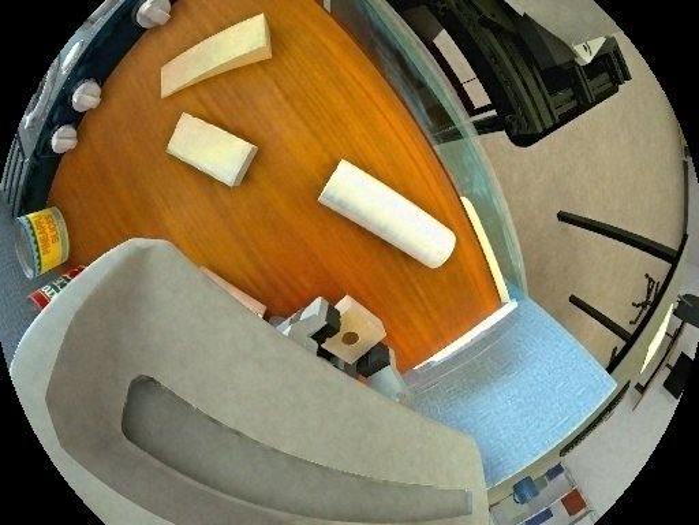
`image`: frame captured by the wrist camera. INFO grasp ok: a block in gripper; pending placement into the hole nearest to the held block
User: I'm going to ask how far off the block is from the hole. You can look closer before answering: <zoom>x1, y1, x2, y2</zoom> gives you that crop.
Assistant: <zoom>270, 270, 410, 410</zoom>
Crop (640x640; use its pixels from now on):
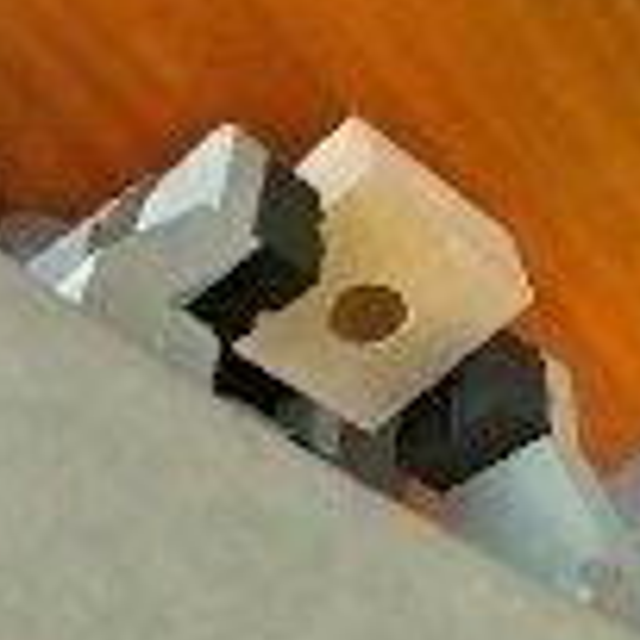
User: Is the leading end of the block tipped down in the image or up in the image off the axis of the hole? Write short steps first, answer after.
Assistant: Leading end at (284, 349)
20 mm back along its center line: (391, 254)
If it were straight, that would be at (390, 296)
The difference has a component of 37.3 px up in the image
At about 8.13 px/mm, that's 37.3 / 8.13 = 4.6 mm
Its tail end leans asin(4.6 / 20) = 13° that way, so its leading end points down in the image
Answer: down
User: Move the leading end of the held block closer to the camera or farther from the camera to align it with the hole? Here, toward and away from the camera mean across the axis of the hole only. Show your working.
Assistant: Leading end at (284, 349), hole at (264, 361)
Gap along the axis ≈ 6.9 mm
Pushed straight in, it lands at (252, 364)
Its miss has a component of 11.7 px closer to the camera
Scale that way ≈ 5.42 px/mm
Offset = 11.7 / 5.42 = 2.2 mm
Answer: farther
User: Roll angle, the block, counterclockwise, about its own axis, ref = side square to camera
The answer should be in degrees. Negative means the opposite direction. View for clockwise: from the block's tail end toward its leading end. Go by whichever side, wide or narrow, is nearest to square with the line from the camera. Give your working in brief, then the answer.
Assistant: Across its leading end, its midline runs from (197, 292) to (365, 399)
Square to the camera, that would run from (210, 267) to (360, 429)
So it's rolled about 30° counterclockwise
Answer: +30
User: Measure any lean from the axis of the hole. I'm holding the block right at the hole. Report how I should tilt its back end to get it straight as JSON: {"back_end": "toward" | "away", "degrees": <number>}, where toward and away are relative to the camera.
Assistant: {"back_end": "toward", "degrees": 17}
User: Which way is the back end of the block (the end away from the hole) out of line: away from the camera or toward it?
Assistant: Away from the camera
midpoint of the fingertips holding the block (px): (367, 273)
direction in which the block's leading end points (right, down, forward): [-0.68, 0.70, 0.20]
